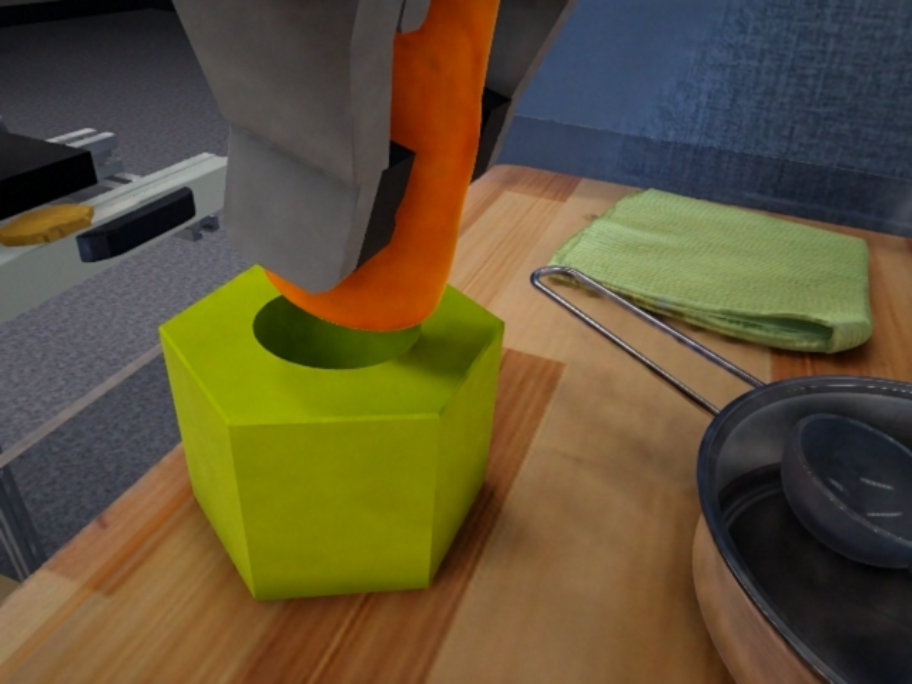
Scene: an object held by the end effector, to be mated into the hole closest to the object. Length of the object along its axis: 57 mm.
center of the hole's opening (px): [338, 322]
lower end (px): [352, 275]
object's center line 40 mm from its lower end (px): [412, 45]
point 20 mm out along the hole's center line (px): [334, 227]
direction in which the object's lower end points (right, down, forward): [-0.30, 0.74, 0.60]
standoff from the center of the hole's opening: 14.1 mm
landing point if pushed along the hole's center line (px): [354, 341]
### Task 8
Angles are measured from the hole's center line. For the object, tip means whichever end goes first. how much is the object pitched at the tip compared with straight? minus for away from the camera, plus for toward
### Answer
-8°
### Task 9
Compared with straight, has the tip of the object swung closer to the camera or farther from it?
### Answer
farther
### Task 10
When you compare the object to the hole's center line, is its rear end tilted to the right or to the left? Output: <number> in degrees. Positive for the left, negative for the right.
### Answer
-13
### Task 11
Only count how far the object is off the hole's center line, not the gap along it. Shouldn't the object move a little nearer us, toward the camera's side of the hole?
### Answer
No
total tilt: 15°
